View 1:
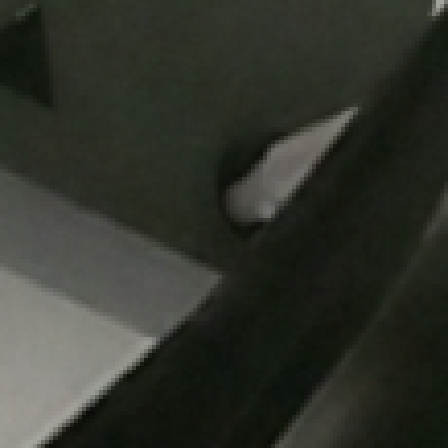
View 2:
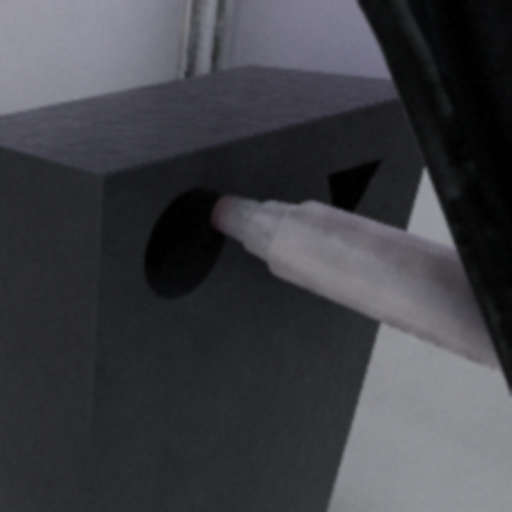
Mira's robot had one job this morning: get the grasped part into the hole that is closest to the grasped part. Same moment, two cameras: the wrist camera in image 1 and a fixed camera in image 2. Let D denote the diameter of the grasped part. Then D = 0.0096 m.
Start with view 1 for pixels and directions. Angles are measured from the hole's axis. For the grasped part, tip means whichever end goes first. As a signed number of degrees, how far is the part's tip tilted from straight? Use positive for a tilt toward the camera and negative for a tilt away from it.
+3°

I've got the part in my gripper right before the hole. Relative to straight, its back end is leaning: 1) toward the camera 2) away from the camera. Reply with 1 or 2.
2

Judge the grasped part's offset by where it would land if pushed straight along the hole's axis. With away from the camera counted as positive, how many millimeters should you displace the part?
6 mm

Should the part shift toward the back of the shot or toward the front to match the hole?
Toward the back

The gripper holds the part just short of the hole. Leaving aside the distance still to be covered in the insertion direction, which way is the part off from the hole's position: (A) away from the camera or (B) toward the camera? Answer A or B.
B
